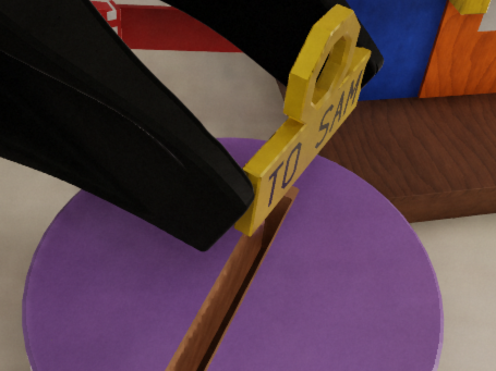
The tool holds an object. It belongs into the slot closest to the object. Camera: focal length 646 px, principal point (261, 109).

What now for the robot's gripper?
Roll the object 8 deg counterclockwise, as seen from its top. Move the object 10.2 mm left and 17.4 mm closer to the camera. Then push it straight in.
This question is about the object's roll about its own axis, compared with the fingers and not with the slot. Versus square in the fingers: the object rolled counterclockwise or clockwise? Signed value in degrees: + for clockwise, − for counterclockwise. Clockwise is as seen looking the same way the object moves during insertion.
0
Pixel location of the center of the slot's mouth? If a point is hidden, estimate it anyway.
(238, 273)
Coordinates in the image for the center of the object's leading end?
(301, 160)
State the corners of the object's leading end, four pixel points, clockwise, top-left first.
(341, 100), (356, 106), (250, 238), (232, 228)
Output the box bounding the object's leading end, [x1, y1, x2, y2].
[232, 100, 356, 238]
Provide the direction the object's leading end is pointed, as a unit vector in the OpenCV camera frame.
[-0.12, 0.76, 0.64]
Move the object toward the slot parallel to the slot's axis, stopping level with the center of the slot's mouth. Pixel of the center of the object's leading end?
(291, 220)
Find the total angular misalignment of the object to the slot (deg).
2
